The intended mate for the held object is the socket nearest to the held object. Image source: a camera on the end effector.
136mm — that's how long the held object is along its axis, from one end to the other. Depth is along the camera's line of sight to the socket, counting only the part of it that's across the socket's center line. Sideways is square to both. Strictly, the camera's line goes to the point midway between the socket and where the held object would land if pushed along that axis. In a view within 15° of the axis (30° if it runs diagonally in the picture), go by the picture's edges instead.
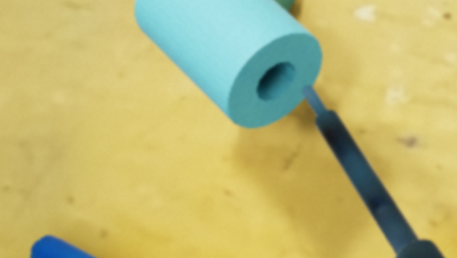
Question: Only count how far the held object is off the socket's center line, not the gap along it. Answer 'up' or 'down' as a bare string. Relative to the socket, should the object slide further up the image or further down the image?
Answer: down
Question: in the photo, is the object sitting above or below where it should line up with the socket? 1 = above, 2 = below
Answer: 1
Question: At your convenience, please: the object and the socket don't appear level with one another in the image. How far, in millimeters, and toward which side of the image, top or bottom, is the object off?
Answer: Toward the top, 3.0 mm
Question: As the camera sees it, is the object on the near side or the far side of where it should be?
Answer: the near side
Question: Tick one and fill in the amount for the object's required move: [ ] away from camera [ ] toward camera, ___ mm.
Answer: Away from camera, 1.9 mm
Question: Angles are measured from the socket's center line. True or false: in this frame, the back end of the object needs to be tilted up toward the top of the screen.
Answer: True
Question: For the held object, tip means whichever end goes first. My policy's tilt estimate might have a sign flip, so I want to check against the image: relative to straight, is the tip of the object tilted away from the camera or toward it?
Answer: The tip is tilted away from the camera.
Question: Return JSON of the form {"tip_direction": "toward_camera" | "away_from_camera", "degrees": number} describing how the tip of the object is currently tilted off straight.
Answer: {"tip_direction": "away_from_camera", "degrees": 11}
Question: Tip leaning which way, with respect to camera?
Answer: Away from the camera.
